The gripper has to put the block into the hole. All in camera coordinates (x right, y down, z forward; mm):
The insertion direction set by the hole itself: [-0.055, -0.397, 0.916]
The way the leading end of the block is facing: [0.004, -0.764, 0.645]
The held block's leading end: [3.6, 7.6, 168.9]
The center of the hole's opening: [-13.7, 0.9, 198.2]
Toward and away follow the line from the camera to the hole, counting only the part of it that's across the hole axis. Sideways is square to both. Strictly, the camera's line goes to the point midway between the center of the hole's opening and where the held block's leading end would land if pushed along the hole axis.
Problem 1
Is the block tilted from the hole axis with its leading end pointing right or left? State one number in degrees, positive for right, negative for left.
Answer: 4

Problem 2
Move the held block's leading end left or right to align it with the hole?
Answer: Left

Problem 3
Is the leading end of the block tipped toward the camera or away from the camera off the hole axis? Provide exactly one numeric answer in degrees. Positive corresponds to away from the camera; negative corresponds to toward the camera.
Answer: -26

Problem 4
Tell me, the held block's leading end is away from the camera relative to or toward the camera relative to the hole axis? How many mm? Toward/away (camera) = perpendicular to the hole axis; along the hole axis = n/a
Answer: Toward, 4.6 mm
